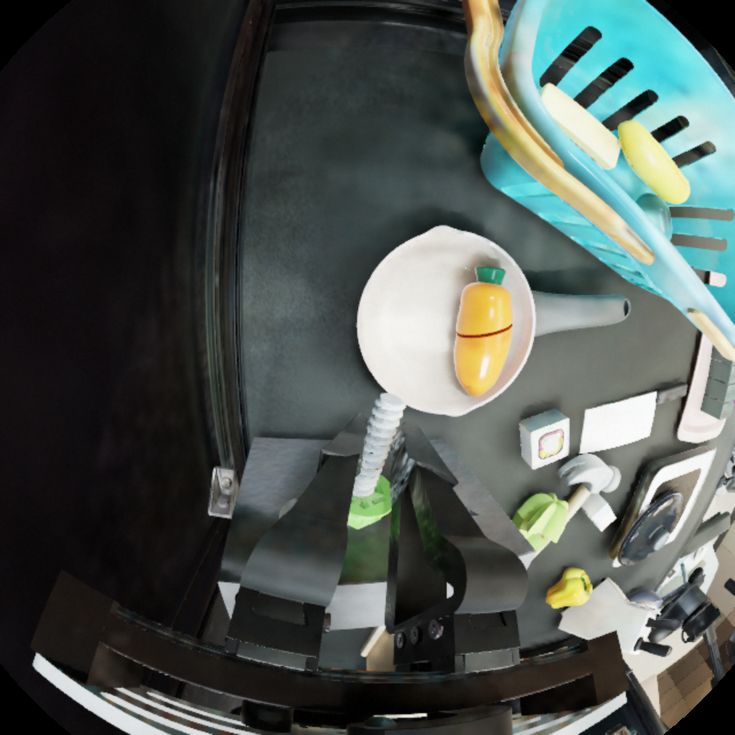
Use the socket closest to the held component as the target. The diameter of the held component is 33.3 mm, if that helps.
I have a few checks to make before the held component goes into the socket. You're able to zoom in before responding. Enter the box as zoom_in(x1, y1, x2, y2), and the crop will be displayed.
zoom_in(220, 350, 480, 610)
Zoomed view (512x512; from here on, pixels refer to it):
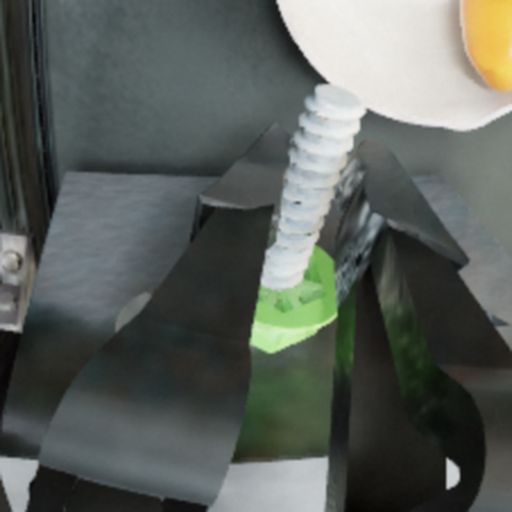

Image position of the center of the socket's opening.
(185, 327)

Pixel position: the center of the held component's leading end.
(262, 311)

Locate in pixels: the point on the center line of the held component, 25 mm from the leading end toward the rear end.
(290, 234)

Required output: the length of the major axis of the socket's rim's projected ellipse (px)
139

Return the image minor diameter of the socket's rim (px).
89

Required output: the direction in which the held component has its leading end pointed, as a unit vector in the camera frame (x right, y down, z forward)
[-0.26, 0.90, 0.35]

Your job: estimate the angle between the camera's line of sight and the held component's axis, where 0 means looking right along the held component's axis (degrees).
45

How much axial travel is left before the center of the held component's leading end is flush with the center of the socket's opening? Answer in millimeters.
11.3 mm

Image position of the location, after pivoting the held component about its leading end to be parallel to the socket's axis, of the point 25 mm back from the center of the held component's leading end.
(271, 223)

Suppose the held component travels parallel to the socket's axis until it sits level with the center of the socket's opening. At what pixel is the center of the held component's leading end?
(259, 344)

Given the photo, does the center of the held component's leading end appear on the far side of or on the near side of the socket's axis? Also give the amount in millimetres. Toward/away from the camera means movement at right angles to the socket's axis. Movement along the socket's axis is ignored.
4.8 mm to the near side

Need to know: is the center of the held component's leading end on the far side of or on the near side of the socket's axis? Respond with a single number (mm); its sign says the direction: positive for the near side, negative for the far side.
4.8

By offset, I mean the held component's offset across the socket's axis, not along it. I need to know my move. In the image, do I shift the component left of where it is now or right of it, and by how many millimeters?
Left of it, 18.5 mm

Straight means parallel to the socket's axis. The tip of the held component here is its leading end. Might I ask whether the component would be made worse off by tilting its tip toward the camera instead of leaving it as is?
No

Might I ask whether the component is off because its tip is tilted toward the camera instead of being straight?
No

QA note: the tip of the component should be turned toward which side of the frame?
Right

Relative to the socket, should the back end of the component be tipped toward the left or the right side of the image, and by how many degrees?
Toward the left side, 9 degrees
